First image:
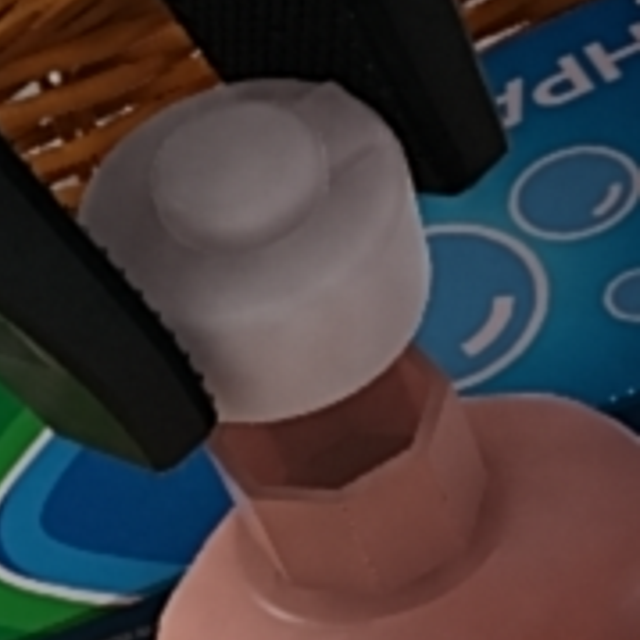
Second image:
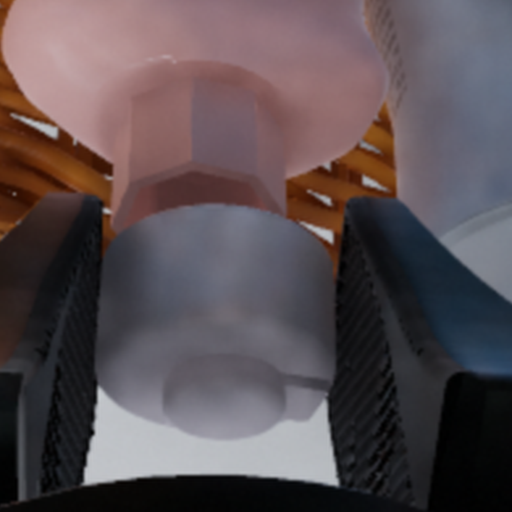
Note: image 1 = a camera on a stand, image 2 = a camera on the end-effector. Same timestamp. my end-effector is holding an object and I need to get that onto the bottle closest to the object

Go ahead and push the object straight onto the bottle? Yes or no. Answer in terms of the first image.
No. Tilt the object's back end 3° left and 8° away from the camera, pivoting on its leading end. Move the object 4.9 mm towards the camera. Then slide it straight on.
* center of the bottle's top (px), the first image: [322, 413]
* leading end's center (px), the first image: [268, 302]
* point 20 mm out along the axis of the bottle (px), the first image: [253, 259]
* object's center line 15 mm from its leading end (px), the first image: [230, 192]
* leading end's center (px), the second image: [218, 264]
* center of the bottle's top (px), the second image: [198, 221]
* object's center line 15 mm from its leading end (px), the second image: [215, 385]
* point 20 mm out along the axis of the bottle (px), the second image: [197, 360]
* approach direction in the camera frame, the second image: [-0.08, -0.76, 0.65]
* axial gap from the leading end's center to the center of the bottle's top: 10.1 mm
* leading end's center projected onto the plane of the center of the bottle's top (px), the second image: [218, 196]
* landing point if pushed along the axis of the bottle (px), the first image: [302, 376]

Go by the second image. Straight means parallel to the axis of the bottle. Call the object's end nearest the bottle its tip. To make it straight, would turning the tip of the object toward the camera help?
No

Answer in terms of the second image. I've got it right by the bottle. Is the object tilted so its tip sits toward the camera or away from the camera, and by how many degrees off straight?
Tip toward the camera, 8°
